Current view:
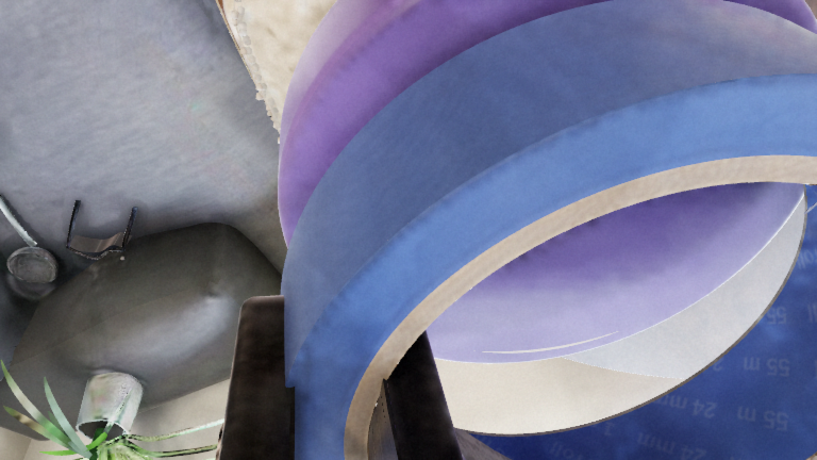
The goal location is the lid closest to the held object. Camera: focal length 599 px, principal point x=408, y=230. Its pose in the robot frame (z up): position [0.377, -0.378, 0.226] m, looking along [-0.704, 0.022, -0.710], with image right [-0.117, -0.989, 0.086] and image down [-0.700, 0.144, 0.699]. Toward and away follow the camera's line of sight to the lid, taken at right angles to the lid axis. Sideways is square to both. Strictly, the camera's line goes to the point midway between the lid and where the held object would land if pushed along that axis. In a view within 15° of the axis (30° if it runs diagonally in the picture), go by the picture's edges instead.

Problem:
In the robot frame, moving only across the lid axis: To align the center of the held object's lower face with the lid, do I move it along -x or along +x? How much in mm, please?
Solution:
+x, 8.0 mm
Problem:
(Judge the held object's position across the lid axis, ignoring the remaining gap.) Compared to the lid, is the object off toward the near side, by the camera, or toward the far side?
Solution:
Toward the far side, 8.3 mm.
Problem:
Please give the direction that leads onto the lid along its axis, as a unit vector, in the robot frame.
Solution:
[0.00, 0.00, -1.00]
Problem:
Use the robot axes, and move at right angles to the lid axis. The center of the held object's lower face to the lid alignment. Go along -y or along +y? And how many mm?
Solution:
+y, 2.3 mm
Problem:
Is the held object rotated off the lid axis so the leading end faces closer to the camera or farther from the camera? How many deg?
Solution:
farther, 5°
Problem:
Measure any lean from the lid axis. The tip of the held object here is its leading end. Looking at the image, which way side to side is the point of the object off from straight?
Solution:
Left
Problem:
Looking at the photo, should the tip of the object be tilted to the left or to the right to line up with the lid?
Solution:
To the right.
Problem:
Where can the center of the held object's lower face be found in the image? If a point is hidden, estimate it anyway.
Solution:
x=580, y=297
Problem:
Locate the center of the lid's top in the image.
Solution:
x=550, y=216
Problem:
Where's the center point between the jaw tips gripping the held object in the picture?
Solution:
x=329, y=342
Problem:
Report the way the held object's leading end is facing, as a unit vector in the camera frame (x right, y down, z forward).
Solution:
[-0.15, -0.60, 0.78]
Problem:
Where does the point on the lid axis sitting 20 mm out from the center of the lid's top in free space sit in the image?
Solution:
x=584, y=308
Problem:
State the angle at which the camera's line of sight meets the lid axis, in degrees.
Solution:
47°
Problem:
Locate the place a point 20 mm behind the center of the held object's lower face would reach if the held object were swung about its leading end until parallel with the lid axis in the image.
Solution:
x=620, y=405
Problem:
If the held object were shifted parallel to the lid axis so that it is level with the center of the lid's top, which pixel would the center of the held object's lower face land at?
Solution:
x=560, y=245
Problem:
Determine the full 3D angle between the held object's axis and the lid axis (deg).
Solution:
8°
